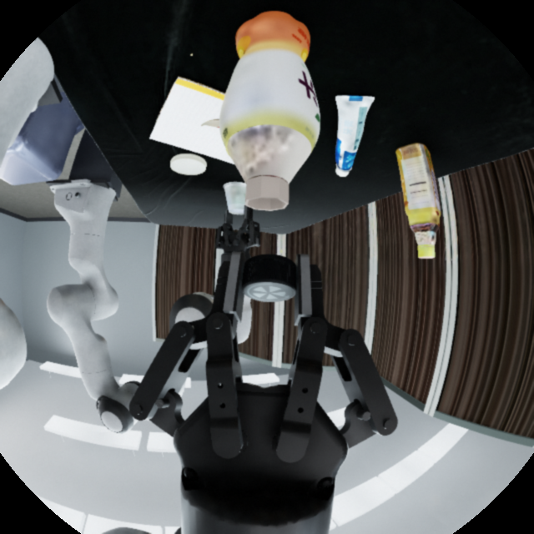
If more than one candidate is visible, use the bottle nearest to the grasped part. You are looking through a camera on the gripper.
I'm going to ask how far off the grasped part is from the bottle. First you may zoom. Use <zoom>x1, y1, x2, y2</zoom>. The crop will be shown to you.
<zoom>170, 170, 340, 340</zoom>
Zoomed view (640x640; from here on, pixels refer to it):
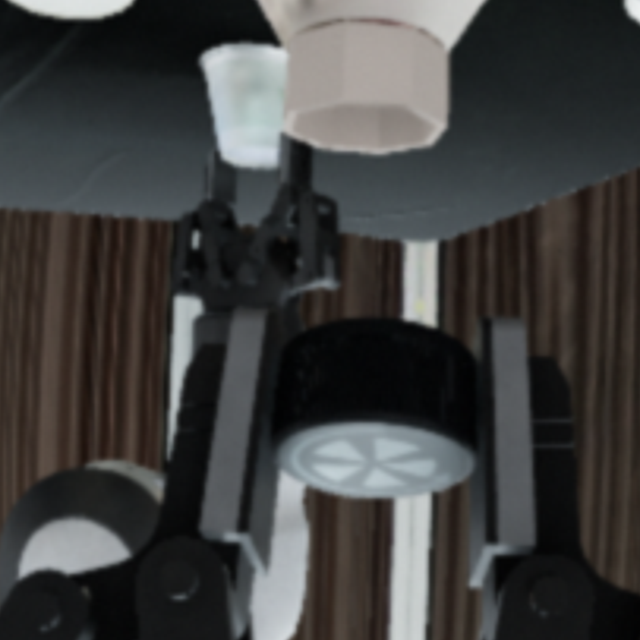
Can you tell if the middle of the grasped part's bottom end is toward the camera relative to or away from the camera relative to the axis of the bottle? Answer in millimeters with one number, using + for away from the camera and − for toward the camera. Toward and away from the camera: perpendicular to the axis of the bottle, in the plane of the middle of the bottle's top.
10
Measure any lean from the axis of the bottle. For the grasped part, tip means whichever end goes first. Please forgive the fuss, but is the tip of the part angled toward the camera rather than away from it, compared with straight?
No
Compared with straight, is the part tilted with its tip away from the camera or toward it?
It's tilted with its tip away from the camera.
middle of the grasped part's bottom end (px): (377, 370)
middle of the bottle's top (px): (363, 129)
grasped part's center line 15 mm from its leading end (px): (373, 457)
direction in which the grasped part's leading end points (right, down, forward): [0.05, -0.87, 0.49]
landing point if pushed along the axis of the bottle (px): (385, 148)
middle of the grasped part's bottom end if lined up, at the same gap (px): (354, 367)
